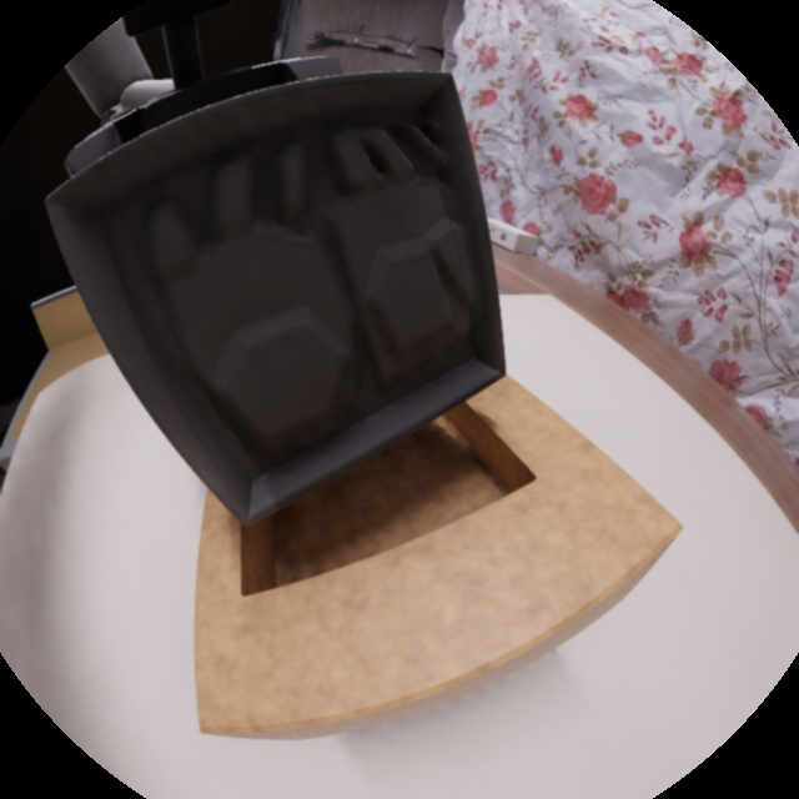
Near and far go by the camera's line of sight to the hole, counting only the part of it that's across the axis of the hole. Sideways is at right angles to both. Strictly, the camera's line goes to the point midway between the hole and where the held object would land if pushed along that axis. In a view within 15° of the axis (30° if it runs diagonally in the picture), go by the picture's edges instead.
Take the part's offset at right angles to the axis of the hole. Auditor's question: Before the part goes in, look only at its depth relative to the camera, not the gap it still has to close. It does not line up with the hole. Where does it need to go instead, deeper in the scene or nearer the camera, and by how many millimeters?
Nearer the camera, 7 mm
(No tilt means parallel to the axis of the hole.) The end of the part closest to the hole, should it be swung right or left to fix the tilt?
It should be swung left.
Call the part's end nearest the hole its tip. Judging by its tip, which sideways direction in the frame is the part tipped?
Right
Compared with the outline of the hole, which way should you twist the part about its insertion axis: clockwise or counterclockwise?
Twist it clockwise.
